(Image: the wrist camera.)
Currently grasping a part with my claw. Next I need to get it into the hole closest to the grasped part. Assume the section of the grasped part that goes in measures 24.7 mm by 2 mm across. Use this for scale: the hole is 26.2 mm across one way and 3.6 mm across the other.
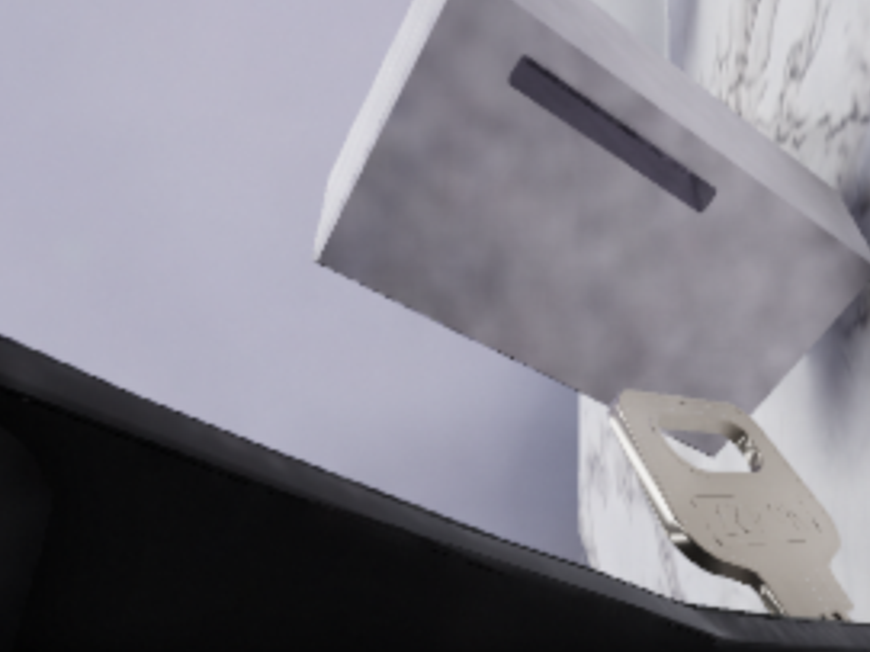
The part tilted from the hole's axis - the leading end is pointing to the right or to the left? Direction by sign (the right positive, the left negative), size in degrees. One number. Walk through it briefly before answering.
Leading end at (676, 401)
20 mm back along its center line: (783, 562)
If it were straight, that would be at (710, 541)
The difference has a component of 68.2 px to the right
At about 11.12 px/mm, that's 68.2 / 11.12 = 6.1 mm
Its tail end leans asin(6.1 / 20) = 18° that way, so its leading end points to the left
Answer: -18
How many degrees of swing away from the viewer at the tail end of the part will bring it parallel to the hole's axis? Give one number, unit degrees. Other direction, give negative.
-24
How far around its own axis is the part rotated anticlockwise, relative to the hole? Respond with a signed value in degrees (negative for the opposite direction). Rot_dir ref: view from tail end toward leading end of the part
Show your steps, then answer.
Across its leading end, its midline runs from (670, 408) to (682, 395)
Matched to the hole, that would run from (670, 408) to (682, 394)
So it's rolled about 1° clockwise
Answer: -1
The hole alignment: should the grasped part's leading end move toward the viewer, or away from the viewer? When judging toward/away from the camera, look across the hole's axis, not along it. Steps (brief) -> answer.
Leading end at (676, 401), hole at (619, 140)
Gap along the axis ≈ 33.4 mm
Pushed straight in, it lands at (636, 239)
Its miss has a component of 100.2 px away from the viewer
Scale that way ≈ 8.39 px/mm
Offset = 100.2 / 8.39 = 11.9 mm
Answer: toward
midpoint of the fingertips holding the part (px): (866, 635)
